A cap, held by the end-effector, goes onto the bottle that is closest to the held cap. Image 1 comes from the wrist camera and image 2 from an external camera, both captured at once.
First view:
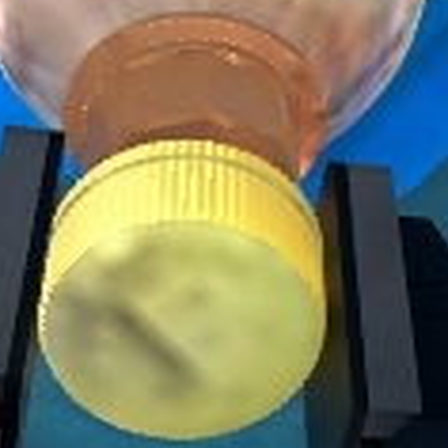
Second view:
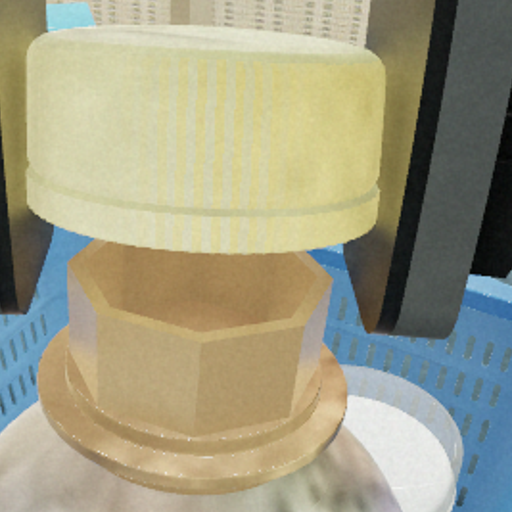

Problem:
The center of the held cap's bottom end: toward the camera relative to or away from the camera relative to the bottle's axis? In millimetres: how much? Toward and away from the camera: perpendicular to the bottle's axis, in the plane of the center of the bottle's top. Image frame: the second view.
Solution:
toward, 2 mm
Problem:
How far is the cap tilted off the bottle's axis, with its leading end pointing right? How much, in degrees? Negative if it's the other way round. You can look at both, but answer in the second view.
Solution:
+1.0
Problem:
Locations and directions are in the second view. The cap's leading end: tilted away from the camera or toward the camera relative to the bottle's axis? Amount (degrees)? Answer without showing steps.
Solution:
toward, 8.8 deg
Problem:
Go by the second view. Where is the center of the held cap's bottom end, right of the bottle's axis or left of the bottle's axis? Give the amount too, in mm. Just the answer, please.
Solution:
0 mm
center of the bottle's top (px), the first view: [191, 193]
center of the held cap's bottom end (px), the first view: [185, 255]
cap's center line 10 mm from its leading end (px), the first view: [184, 312]
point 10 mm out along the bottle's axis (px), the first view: [190, 255]
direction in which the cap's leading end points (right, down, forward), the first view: [-0.04, -0.47, 0.88]
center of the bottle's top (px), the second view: [200, 268]
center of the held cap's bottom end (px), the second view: [201, 198]
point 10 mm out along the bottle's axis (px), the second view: [207, 170]
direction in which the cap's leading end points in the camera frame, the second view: [-0.02, 0.85, 0.52]
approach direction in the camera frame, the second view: [-0.03, 0.76, 0.65]
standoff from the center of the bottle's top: 8 mm
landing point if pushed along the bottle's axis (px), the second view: [196, 278]
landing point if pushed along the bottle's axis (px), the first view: [186, 205]
